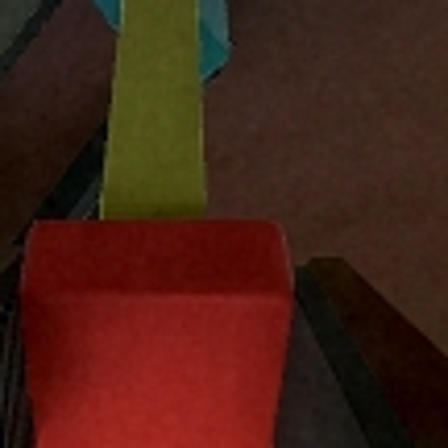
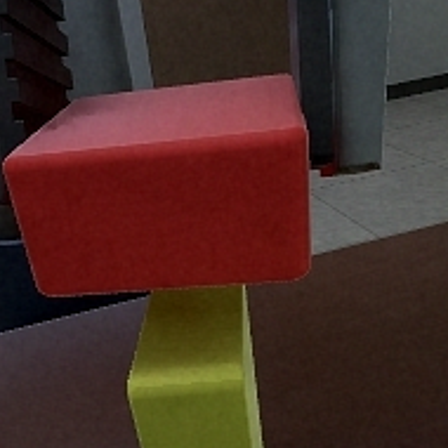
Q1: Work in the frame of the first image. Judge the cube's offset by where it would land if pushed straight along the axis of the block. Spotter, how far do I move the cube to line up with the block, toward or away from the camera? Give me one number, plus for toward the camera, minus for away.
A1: -3.4 mm
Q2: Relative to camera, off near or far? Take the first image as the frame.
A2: Near
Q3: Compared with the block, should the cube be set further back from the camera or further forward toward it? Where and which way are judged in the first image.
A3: Further back
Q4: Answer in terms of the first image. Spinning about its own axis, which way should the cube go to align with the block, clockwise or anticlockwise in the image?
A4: It should go anticlockwise.
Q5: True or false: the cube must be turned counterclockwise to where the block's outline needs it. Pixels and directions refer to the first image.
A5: True
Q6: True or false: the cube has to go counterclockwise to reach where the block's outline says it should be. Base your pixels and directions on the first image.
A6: True.
